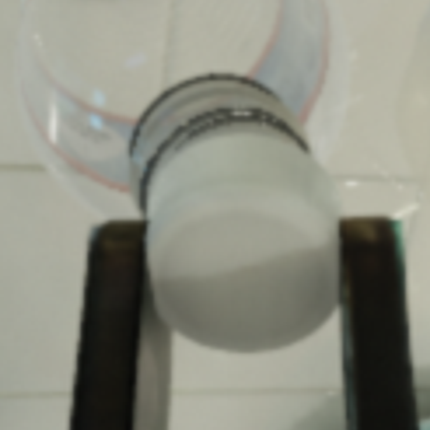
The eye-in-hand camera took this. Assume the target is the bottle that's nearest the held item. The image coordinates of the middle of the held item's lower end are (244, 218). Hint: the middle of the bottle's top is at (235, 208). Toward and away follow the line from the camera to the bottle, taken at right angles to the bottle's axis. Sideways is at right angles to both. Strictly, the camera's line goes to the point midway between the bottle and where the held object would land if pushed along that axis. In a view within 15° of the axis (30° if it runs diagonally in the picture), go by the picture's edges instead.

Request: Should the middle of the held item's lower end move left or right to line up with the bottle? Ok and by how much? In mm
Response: left, 0.7 mm

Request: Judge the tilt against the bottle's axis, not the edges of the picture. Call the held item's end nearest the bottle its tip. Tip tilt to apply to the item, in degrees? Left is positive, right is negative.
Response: +14°

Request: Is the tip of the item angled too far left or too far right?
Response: Too far right

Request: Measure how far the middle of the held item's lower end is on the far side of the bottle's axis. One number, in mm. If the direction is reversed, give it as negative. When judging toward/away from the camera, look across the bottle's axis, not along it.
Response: -1.4

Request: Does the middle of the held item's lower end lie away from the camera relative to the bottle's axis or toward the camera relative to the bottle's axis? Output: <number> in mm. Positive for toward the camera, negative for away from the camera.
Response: 1.4
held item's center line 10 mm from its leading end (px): (242, 265)
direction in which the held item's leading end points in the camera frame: [0.11, -0.53, 0.84]
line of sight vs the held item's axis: 35 deg
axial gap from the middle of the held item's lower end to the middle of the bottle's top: 5.2 mm
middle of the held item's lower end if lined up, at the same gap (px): (243, 228)
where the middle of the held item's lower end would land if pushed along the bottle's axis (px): (236, 199)
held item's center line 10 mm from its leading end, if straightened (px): (261, 260)
